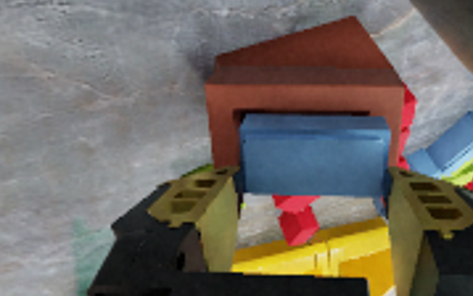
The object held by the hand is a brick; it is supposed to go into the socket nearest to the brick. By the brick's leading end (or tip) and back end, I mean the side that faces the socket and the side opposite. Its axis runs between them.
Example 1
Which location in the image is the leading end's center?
(314,146)
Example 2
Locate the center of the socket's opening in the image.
(300,140)
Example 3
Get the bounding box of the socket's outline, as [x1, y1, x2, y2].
[232, 108, 369, 171]
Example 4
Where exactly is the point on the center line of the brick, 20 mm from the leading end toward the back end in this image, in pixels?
(313,164)
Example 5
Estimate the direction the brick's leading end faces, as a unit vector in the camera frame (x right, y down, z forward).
[0.06, -0.35, 0.94]
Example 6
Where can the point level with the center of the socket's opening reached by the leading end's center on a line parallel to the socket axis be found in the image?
(314,142)
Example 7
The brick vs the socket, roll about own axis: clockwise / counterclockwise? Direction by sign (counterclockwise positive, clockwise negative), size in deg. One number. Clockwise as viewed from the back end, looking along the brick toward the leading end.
0
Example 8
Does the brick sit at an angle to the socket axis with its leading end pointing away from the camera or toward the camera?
Away
